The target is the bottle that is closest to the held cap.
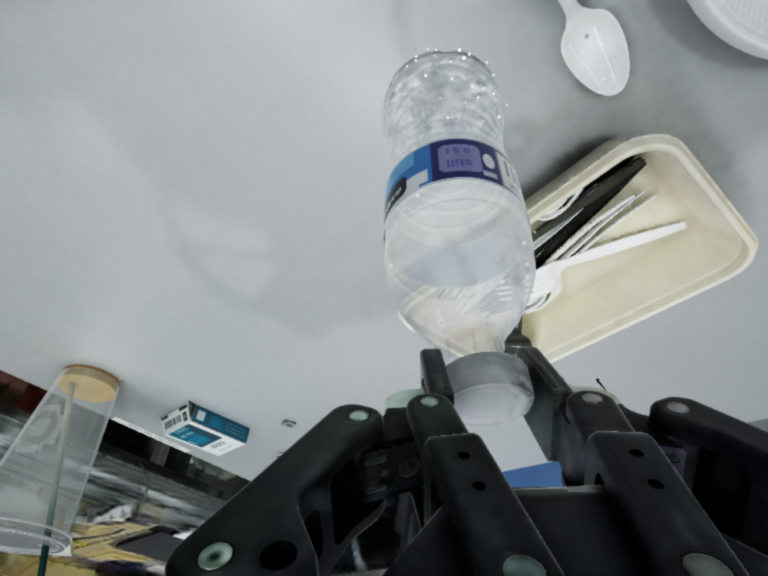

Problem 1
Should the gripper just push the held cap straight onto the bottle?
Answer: No. Swing the held cap's rear end 2.0° to the left, pivoting on its leading end. Shift the held cap 4 mm to the left. Then push it straight on.
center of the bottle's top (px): (471, 371)
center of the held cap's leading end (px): (482, 374)
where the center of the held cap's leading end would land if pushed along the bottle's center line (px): (482, 370)
